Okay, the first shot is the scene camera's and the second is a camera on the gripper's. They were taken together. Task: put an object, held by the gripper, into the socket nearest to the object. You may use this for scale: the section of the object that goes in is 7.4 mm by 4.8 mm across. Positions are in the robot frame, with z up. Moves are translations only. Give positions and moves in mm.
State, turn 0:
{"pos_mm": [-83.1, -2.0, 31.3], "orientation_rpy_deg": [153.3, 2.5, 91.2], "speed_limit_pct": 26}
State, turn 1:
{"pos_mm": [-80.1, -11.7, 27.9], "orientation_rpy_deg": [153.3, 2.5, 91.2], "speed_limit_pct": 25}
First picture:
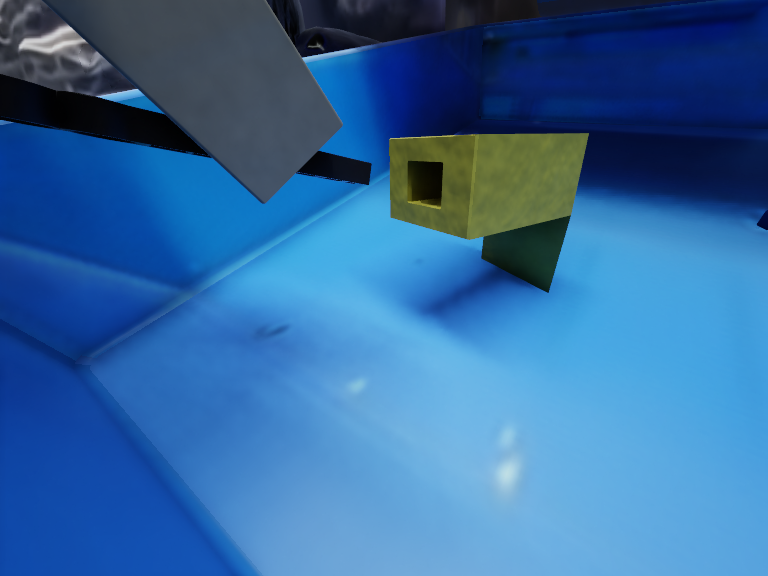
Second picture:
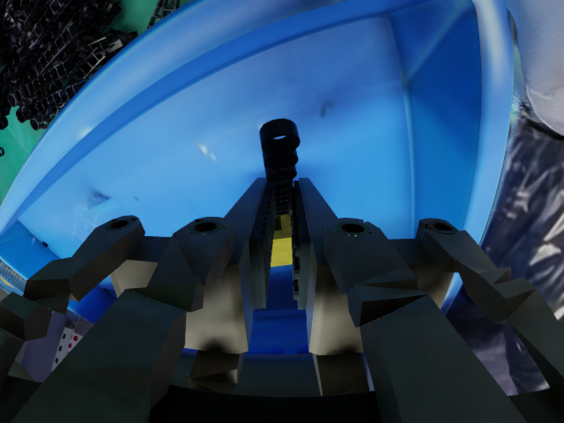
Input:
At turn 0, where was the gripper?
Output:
[-83.1, -2.0, 31.3]

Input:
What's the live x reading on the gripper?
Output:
-80.1 mm
